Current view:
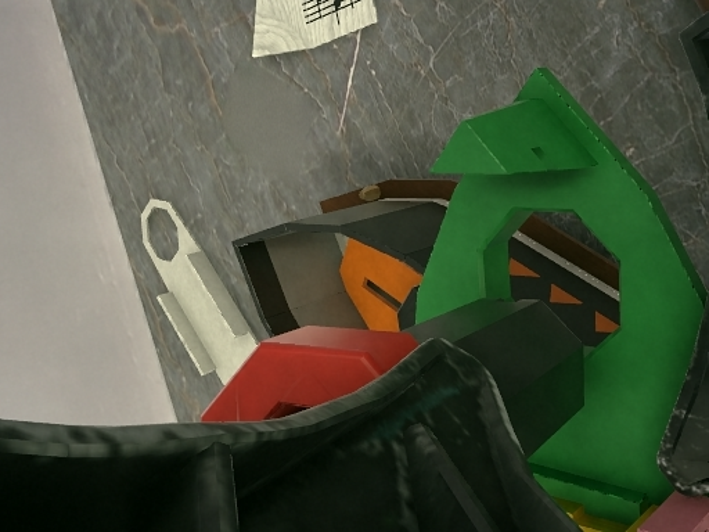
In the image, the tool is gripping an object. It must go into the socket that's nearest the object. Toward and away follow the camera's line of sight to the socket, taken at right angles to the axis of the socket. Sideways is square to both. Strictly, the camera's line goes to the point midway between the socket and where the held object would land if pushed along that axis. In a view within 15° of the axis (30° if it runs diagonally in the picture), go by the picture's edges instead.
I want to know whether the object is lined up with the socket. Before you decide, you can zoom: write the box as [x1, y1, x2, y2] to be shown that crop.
[289, 112, 709, 532]
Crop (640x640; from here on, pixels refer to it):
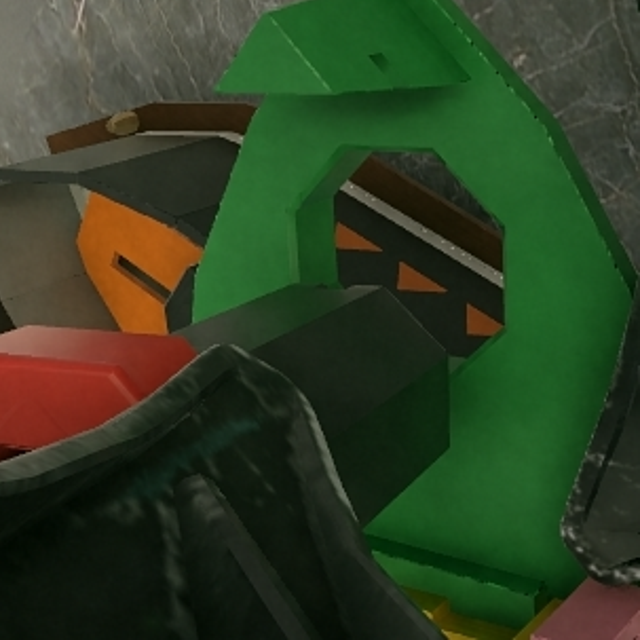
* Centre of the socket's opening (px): (391, 267)
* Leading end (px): (348, 387)
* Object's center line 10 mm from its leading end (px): (328, 399)
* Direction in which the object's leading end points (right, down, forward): [0.52, -0.13, 0.85]
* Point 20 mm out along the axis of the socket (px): (335, 292)
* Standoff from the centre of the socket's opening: 13 mm
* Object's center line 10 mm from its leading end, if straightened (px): (319, 403)
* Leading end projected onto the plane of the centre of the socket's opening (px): (382, 368)
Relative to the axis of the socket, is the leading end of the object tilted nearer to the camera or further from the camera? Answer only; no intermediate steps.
Further
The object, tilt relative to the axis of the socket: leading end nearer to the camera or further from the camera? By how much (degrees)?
Further, 12.9 deg
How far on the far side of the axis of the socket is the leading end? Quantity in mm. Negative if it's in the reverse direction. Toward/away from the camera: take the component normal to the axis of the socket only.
13
